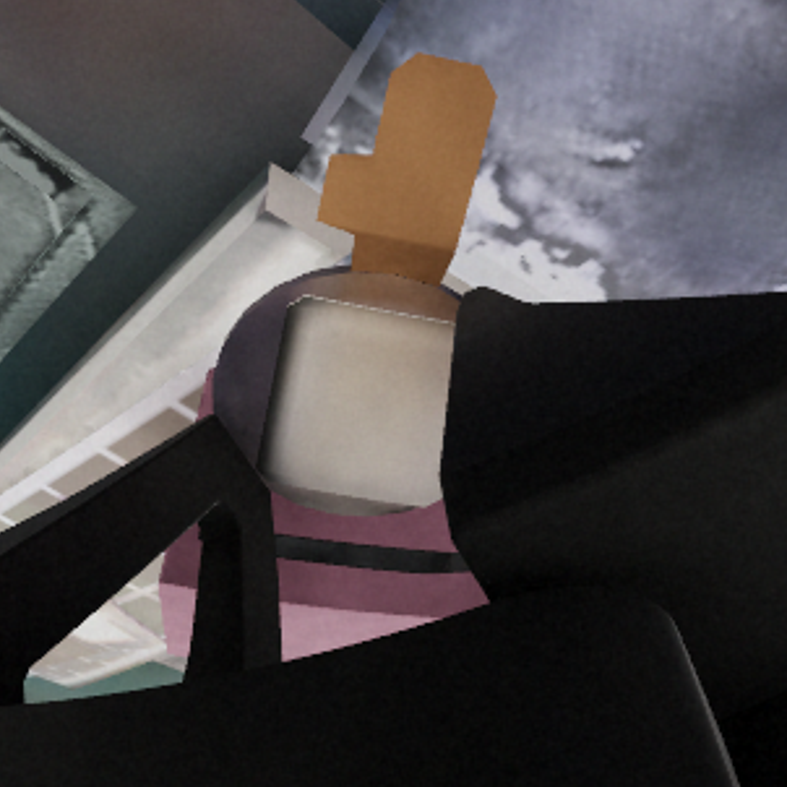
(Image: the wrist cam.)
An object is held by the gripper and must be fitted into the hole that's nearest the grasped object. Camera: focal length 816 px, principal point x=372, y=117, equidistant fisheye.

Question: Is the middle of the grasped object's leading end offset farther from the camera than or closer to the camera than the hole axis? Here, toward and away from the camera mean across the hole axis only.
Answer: closer
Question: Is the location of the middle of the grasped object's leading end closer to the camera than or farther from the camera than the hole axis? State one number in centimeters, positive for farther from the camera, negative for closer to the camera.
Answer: -0.68
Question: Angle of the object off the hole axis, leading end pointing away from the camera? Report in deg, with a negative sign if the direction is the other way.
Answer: -15
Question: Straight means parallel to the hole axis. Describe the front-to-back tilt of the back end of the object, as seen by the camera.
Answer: Leaning away from the camera
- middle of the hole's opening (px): x=336, y=553
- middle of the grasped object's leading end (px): x=338, y=509
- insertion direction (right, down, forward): [-0.15, 0.84, 0.52]
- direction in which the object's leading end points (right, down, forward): [-0.17, 0.94, 0.28]
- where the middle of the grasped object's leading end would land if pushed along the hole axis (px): x=320, y=582
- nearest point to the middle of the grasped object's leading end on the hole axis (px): x=357, y=476
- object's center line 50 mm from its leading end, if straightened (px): x=396, y=273
